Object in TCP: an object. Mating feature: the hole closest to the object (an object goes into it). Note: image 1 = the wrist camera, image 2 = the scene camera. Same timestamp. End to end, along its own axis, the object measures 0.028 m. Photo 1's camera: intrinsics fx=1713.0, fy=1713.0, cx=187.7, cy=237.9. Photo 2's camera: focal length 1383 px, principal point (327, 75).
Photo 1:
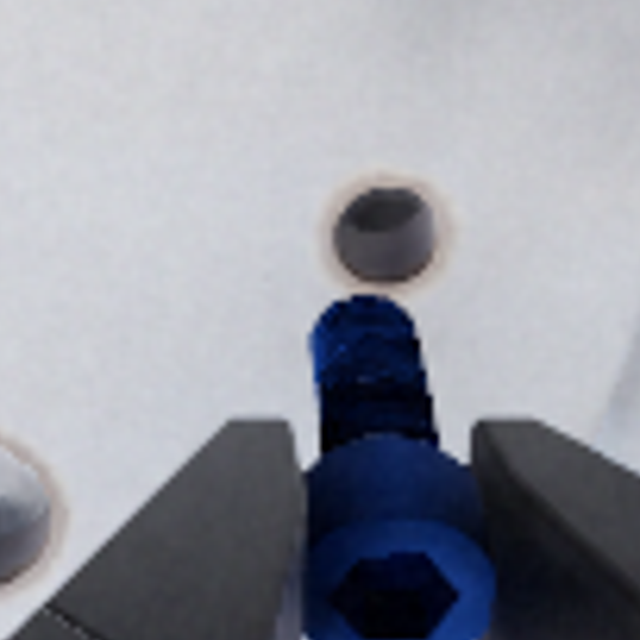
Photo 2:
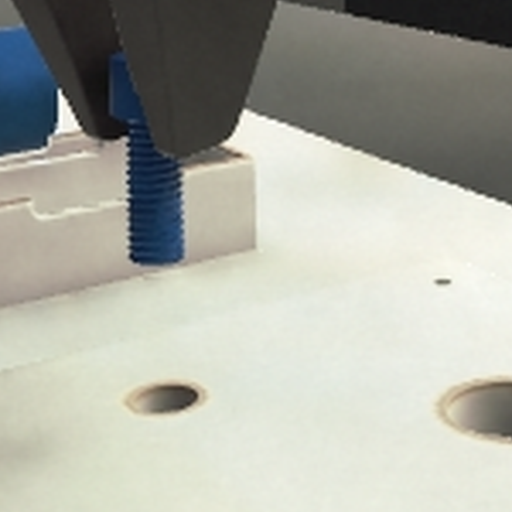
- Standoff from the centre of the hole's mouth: 22.7 mm
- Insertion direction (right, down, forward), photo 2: [0.02, 0.98, 0.21]
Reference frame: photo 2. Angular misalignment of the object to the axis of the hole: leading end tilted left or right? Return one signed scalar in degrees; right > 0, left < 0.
-2
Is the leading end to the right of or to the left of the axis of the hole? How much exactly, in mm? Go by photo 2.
Left, 0.4 mm
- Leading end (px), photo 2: (156, 258)
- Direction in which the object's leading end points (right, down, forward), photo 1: [0.02, -0.50, 0.87]
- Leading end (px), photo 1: (362, 336)
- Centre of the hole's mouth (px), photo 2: (165, 398)
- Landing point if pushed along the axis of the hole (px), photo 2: (163, 413)
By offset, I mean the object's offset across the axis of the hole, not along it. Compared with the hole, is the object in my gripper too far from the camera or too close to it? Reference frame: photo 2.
It's too close to the camera.
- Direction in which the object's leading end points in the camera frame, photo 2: [-0.01, 0.99, 0.17]
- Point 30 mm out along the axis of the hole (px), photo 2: (156, 196)
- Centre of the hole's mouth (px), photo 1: (386, 237)
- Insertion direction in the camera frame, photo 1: [0.02, -0.46, 0.89]
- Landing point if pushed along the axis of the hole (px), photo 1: (345, 200)
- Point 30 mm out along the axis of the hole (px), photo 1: (419, 431)
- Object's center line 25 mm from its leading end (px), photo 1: (390, 563)
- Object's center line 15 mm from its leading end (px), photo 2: (156, 151)
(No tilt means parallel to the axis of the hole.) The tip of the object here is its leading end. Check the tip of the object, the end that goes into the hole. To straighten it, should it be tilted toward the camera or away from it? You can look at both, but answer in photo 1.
Away from it
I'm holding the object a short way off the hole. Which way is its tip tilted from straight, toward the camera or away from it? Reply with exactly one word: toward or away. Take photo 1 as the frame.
toward
